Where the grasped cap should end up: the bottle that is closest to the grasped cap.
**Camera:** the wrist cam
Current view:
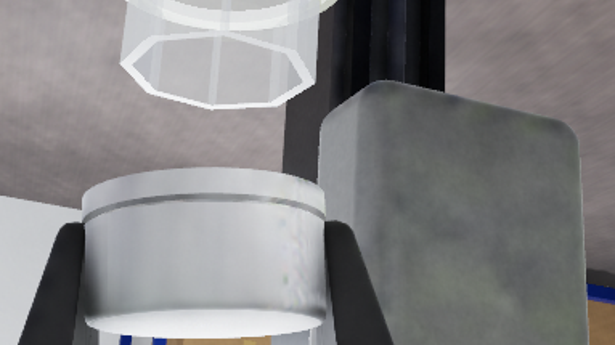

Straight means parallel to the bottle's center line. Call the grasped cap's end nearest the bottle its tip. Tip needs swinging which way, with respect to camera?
Away from the camera.
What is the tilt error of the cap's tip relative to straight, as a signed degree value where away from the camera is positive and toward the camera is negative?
-2.4°
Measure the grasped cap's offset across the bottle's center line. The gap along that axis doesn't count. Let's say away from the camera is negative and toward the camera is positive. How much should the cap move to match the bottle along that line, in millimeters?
+7.6 mm
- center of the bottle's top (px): [216, 73]
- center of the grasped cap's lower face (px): [202, 200]
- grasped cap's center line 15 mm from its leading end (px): [205, 318]
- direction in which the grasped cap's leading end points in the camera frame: [0.00, -0.95, 0.31]
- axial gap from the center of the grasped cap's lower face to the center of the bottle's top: 1.47 cm
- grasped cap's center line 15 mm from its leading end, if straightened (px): [191, 316]
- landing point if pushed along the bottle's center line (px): [212, 95]
